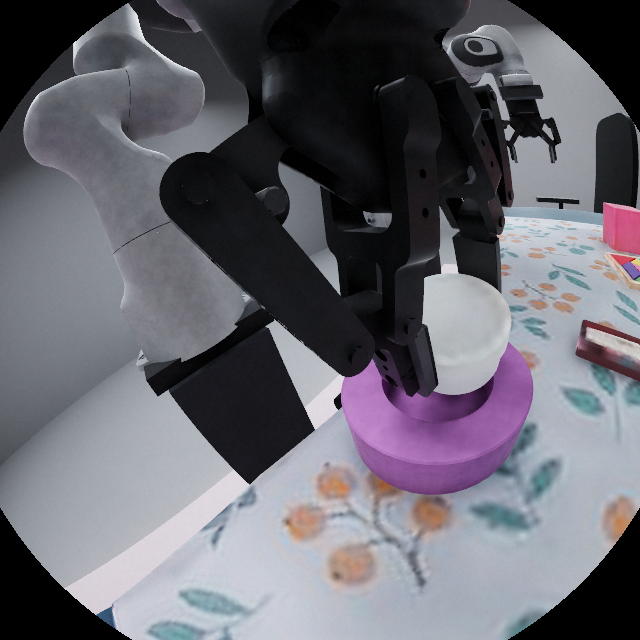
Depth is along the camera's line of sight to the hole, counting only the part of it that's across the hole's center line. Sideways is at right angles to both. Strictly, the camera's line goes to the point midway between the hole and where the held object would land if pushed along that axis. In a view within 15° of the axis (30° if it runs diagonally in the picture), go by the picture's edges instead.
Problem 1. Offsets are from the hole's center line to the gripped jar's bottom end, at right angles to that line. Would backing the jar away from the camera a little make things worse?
Yes
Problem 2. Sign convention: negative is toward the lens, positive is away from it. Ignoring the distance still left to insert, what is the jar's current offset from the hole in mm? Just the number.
9.8
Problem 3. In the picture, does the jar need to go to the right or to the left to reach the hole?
It needs to go to the left.
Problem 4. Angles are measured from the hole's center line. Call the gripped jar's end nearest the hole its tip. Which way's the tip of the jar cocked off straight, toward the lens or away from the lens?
Away
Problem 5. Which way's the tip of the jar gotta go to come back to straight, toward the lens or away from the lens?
Toward
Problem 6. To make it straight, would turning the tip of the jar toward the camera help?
Yes
